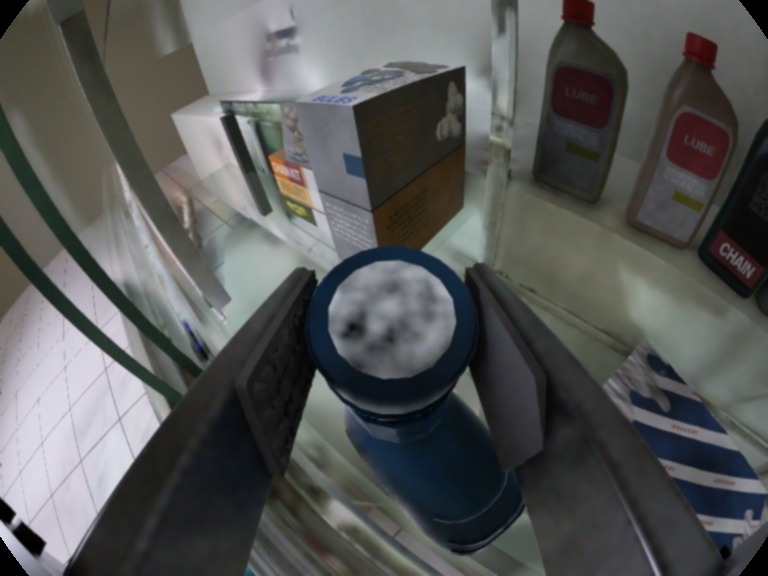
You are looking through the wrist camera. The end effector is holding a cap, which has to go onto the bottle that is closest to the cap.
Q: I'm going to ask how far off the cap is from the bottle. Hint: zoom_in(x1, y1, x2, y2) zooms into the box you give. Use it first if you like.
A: zoom_in(250, 180, 510, 440)
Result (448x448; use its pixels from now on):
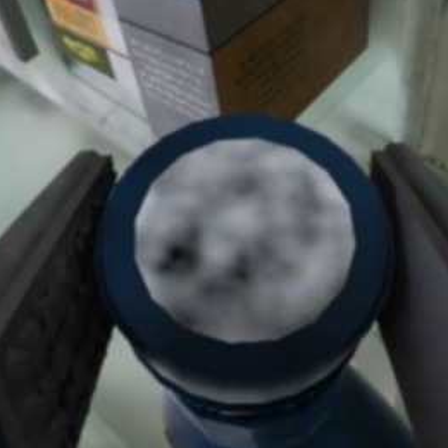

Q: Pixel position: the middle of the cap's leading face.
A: x=244, y=290

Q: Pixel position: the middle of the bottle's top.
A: x=249, y=331

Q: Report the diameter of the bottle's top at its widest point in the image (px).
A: 198 px

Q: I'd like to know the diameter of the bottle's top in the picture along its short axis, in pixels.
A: 176 px

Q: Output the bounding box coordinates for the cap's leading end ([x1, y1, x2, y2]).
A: [121, 180, 367, 414]

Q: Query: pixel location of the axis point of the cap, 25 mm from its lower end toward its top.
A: x=244, y=233

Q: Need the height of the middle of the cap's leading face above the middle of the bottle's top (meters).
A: 0.010 m

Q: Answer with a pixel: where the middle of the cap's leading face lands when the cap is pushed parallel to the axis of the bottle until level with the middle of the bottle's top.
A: x=249, y=315

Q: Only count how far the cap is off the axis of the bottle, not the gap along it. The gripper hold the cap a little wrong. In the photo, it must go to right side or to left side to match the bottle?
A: Left side

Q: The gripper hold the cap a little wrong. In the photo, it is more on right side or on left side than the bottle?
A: Right side

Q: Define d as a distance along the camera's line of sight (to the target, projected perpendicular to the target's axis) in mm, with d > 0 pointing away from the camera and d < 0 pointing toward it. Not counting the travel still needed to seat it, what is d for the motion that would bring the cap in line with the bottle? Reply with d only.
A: -3

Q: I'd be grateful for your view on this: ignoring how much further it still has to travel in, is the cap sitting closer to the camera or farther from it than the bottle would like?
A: farther

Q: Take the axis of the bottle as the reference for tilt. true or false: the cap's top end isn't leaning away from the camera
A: true

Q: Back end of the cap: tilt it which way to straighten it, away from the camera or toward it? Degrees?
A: Away from the camera, 14°

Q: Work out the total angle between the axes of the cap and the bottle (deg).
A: 14°
